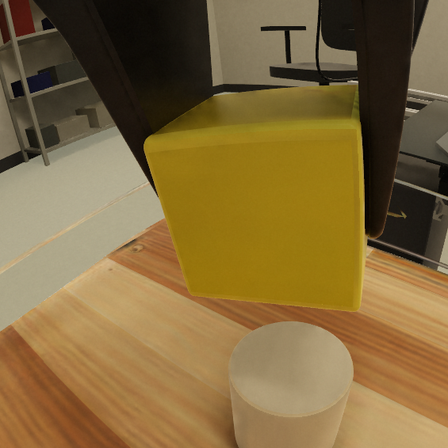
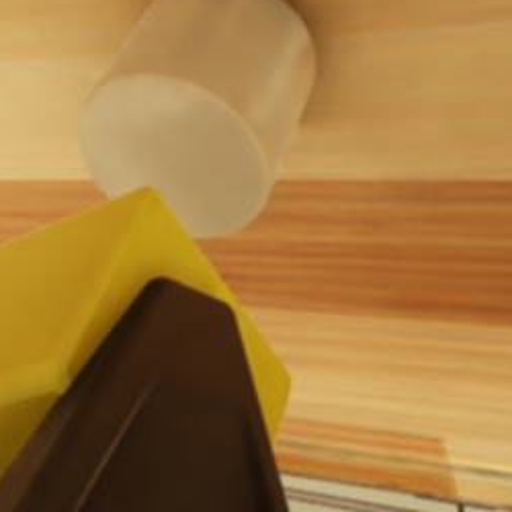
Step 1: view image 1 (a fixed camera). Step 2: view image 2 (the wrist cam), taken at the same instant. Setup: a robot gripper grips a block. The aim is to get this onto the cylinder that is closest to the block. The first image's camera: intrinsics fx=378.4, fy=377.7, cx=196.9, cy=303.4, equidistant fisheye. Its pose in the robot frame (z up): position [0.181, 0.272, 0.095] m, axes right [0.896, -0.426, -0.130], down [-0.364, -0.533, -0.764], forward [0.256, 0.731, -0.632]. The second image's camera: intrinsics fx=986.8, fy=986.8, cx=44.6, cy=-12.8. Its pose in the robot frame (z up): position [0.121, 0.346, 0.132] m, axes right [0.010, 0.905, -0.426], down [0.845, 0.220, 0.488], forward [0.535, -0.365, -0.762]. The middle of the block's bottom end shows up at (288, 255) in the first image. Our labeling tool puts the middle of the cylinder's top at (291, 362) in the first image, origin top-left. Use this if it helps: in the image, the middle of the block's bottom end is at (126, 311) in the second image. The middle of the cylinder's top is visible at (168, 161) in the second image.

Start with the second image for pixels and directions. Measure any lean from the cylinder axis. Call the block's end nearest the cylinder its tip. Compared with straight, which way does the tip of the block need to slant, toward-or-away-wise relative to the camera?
Toward the camera
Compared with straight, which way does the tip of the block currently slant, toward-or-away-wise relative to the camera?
Away from the camera
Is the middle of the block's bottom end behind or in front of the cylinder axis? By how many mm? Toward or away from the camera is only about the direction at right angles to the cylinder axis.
0 mm
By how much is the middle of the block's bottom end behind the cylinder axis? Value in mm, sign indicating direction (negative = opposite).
0
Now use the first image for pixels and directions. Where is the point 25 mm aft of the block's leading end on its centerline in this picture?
(270, 126)
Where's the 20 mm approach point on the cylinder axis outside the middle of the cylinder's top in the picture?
(295, 292)
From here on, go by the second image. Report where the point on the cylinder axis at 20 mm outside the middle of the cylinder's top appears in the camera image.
(115, 260)
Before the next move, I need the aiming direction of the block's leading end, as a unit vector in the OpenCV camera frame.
[0.39, -0.41, 0.82]
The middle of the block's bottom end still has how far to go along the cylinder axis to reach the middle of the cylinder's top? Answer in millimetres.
26 mm
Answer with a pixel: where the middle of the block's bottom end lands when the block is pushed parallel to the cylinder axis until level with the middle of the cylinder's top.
(193, 175)
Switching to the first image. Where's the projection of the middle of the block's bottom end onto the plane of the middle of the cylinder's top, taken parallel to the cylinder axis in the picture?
(285, 349)
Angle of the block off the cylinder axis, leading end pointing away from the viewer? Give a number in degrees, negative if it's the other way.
2
